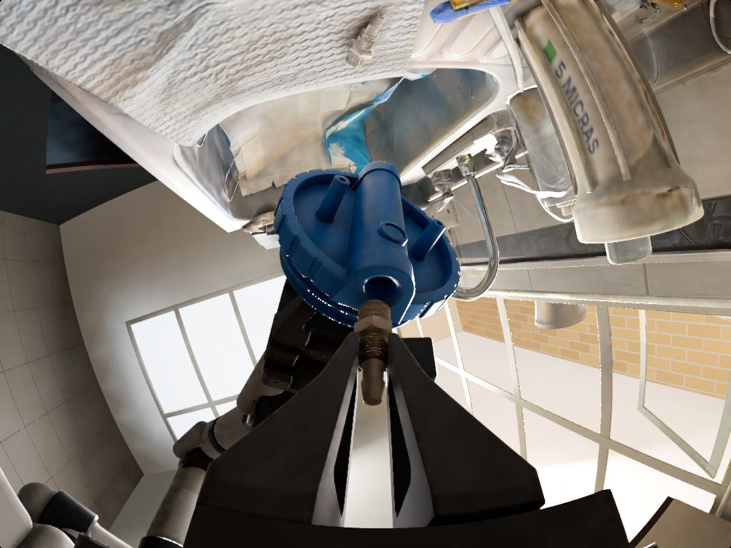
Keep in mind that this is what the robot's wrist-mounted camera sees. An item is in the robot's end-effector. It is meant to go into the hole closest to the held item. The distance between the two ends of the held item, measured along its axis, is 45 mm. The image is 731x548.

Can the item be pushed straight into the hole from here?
No. Tilt the item's back end 7° to the far side, pivoting on its leading end. Shift the item 2 mm right and 9 mm to the near side. Then guide it straight in.
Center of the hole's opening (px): [380, 292]
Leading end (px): [374, 310]
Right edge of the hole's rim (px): [401, 292]
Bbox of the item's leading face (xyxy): [358, 298, 389, 322]
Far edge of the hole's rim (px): [380, 307]
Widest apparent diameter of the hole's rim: 43 px
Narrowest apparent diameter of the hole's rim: 30 px
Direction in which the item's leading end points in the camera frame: [0.03, -0.57, 0.82]
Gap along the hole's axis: 2 mm
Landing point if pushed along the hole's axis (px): [374, 307]
